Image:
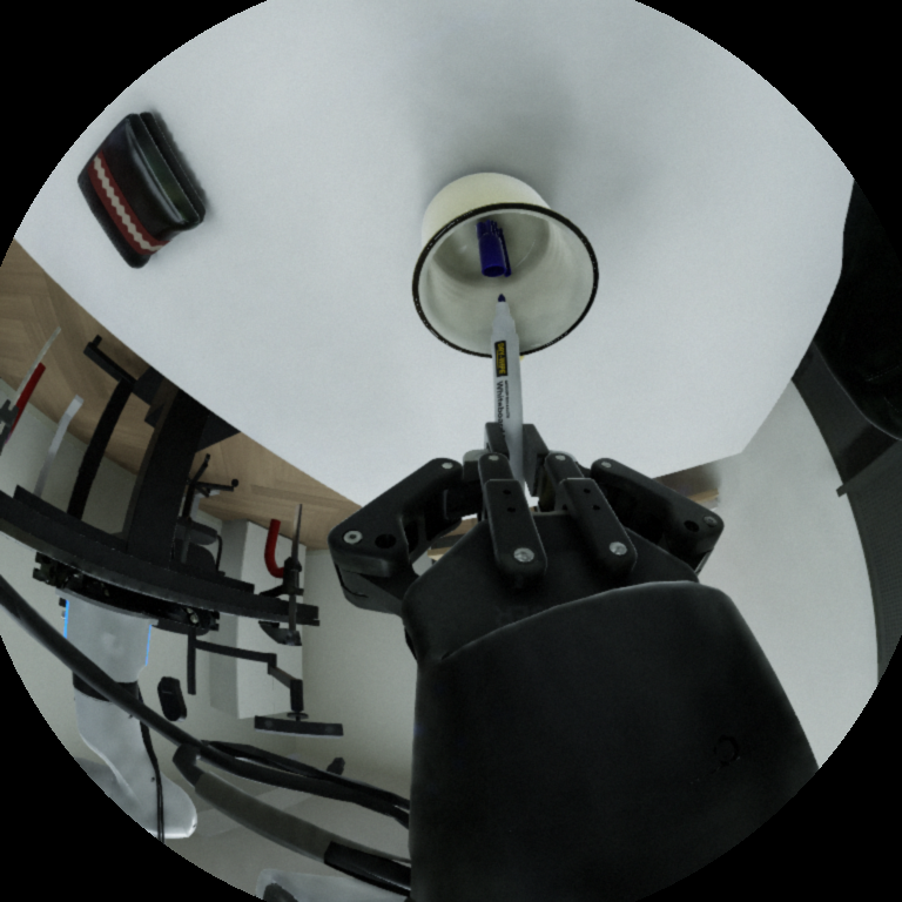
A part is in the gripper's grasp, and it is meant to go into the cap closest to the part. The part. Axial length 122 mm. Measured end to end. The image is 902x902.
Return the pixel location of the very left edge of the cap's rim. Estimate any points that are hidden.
[483, 272]
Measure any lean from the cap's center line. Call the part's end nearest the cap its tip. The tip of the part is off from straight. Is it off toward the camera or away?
away
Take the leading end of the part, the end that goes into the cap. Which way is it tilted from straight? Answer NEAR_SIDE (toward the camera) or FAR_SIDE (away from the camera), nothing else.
FAR_SIDE
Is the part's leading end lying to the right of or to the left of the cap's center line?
right
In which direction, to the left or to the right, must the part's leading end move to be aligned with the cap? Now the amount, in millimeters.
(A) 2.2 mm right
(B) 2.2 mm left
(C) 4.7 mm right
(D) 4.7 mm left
B
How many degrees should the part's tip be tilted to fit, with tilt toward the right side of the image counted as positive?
-3°
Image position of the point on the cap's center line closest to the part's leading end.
[498, 298]
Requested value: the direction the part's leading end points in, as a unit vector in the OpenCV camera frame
[-0.01, -0.99, 0.10]
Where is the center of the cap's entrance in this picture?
[494, 271]
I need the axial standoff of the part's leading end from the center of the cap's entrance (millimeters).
19.4 mm
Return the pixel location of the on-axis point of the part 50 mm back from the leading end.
[506, 372]
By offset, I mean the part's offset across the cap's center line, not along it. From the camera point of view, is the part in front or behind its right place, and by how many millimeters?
In front, 4.8 mm
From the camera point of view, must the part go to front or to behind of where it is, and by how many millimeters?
To behind, 4.8 mm
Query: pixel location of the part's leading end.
[501, 294]
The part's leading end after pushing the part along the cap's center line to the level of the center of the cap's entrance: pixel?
[497, 266]
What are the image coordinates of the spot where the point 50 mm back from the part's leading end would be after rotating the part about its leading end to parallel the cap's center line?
[512, 375]
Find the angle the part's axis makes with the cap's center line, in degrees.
7 degrees
